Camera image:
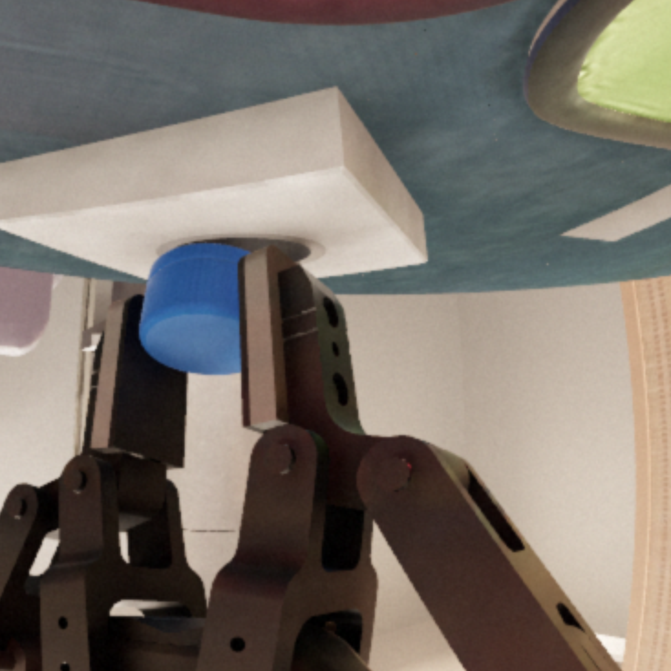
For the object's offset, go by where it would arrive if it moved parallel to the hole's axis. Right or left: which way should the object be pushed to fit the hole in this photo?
It should be pushed to the right.
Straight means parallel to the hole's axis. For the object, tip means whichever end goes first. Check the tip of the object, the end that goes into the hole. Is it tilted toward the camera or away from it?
Away from it
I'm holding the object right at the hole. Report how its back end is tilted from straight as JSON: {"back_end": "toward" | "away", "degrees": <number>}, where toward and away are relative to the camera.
{"back_end": "toward", "degrees": 27}
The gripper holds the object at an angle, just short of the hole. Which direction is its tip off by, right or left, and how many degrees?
Right, 4 degrees
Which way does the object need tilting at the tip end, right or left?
Left
